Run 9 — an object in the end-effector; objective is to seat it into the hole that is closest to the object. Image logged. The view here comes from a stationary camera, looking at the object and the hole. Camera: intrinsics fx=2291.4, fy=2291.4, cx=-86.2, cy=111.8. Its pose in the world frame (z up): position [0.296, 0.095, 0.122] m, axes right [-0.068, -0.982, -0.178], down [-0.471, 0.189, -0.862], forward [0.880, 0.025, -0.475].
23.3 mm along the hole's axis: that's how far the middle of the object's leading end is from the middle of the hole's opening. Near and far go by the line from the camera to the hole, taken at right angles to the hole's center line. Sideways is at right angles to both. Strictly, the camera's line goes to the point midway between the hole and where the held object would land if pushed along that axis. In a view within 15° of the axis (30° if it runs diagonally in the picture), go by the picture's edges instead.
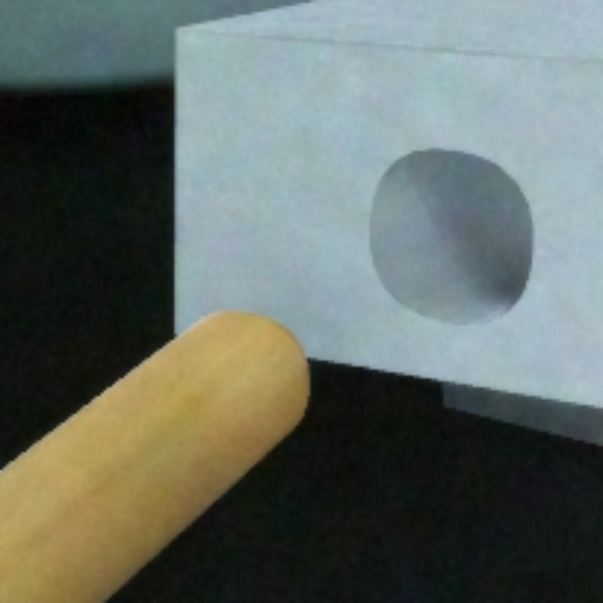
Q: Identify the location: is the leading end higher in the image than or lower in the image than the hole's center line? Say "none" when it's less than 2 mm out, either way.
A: Lower
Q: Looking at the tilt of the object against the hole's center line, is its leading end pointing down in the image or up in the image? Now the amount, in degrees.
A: Up, 10°
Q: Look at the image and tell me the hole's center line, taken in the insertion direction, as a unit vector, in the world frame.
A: [0.70, -0.62, -0.36]
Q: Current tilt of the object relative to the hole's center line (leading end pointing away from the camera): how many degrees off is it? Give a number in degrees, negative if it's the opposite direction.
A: -5
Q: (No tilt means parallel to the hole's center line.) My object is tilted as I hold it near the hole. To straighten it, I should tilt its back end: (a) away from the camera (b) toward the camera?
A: b
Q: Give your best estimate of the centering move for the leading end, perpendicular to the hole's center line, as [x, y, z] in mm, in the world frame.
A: [1.2, 0.0, 2.3]
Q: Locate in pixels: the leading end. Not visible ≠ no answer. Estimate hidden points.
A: (259, 363)
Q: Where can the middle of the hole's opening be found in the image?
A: (449, 237)
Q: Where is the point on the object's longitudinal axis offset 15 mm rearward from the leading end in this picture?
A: (104, 492)
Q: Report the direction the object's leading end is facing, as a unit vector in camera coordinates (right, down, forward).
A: [0.60, -0.33, 0.73]
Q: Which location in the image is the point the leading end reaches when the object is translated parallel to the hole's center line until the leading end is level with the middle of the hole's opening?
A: (457, 278)
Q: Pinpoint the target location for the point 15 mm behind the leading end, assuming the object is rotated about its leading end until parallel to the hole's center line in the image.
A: (98, 432)
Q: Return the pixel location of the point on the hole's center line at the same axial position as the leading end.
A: (251, 315)
